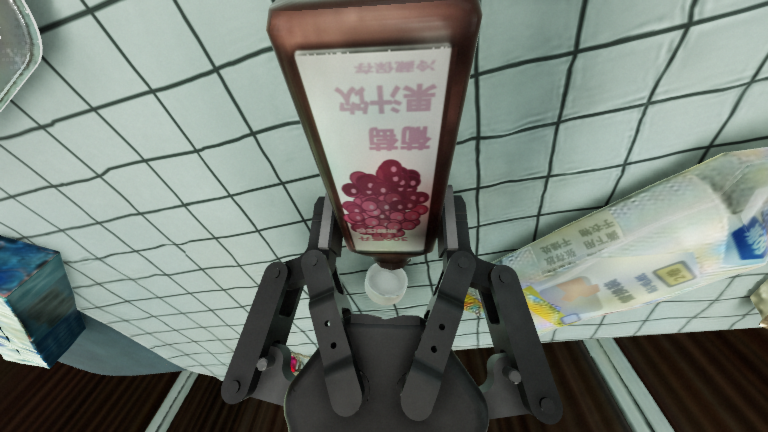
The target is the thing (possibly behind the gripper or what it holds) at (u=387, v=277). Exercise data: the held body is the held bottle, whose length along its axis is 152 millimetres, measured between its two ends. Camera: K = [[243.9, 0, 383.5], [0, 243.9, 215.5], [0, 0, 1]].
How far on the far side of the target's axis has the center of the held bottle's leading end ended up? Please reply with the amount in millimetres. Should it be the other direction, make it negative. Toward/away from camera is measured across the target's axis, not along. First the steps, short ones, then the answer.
Leading end at (392, 251), target at (387, 277)
Gap along the axis ≈ 39.0 mm
Pushed straight in, it lands at (384, 280)
Its miss has a component of 3.7 px to the near side
Scale that way ≈ 0.95 px/mm
Offset = 3.7 / 0.95 = 3.9 mm
So: -3.9

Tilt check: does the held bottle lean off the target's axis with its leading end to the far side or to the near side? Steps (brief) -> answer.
Leading end at (392, 251)
50 mm back along its center line: (389, 211)
If it were straight, that would be at (406, 199)
The difference has a component of 12.7 px to the near side
At about 0.96 px/mm, that's 12.7 / 0.96 = 13.2 mm
Its back end leans asin(13.2 / 50) = 15° that way, so its leading end points to the far side
So: far side

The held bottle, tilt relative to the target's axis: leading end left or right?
right

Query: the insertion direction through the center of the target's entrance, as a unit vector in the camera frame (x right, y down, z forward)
[-0.16, 0.75, 0.64]

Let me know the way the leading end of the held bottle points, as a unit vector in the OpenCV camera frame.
[0.06, 0.60, 0.80]

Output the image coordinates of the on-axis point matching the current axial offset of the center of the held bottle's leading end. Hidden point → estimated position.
(395, 248)

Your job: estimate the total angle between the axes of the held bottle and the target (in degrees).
18°
